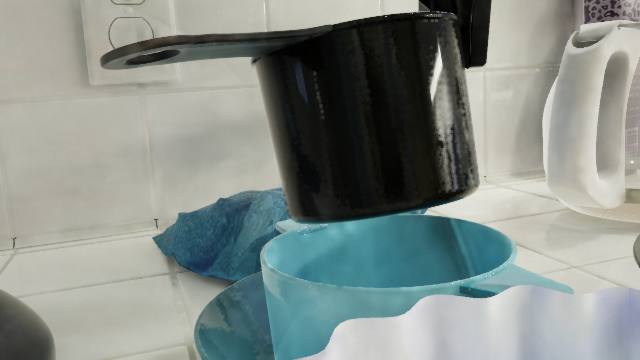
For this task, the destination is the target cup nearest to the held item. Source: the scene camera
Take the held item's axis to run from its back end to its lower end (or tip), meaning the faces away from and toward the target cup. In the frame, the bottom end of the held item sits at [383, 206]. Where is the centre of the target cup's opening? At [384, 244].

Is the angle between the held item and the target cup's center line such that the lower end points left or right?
Right
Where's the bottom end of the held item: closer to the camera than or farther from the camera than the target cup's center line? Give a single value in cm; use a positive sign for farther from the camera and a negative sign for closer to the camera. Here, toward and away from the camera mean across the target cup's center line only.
-0.12
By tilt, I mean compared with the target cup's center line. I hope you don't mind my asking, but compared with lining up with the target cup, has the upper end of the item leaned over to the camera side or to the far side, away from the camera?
Far side
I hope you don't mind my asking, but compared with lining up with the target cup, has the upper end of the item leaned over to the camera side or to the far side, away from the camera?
Far side
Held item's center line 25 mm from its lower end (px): [372, 139]
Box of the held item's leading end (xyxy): [292, 189, 478, 226]
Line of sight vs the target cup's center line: 73°
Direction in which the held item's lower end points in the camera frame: [0.18, 0.98, 0.04]
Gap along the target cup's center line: 1.48 cm
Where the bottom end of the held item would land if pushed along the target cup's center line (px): [385, 245]
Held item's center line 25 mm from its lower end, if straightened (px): [380, 139]
